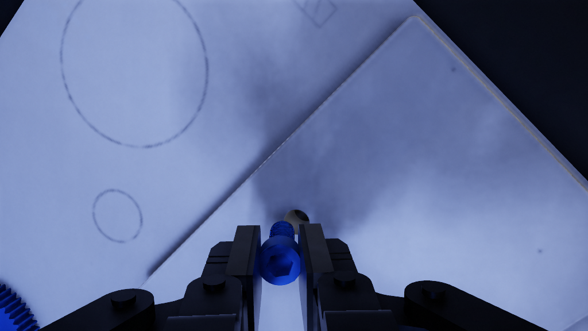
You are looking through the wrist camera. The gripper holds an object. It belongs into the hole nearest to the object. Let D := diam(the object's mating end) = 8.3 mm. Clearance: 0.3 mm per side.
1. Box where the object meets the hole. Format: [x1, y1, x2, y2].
[200, 190, 310, 300]
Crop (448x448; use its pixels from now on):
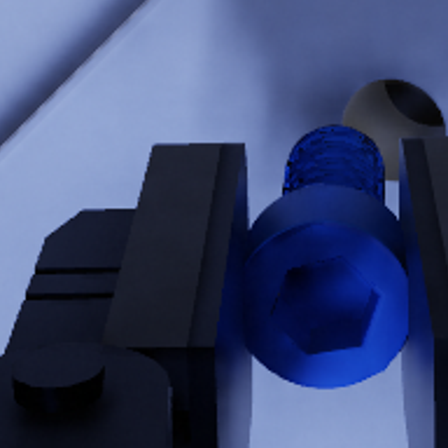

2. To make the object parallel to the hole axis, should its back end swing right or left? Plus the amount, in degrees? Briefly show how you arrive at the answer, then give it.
Leading end at (335,170)
20 mm back along its center line: (326,263)
If it were straight, that would be at (263,264)
The difference has a component of 61.8 px right
At about 12.79 px/mm, that's 61.8 / 12.79 = 4.8 mm
Its back end leans asin(4.8 / 20) = 14° that way, so its leading end points left
=> left, 14 degrees

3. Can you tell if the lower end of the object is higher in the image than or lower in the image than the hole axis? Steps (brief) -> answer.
Leading end at (335,170), hole at (393,131)
Gap along the axis ≈ 3.8 mm
Pushed straight in, it lands at (347,154)
Its miss has a component of 27.8 px down in the image
Scale that way ≈ 11.06 px/mm
Offset = 27.8 / 11.06 = 2.5 mm
=> lower

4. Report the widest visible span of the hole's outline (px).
106 px

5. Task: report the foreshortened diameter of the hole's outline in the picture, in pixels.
95 px

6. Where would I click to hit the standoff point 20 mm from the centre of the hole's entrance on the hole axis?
(328,219)

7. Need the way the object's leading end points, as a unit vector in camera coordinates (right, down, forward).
[0.01, -0.22, 0.97]

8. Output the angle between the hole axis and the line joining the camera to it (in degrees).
25 degrees
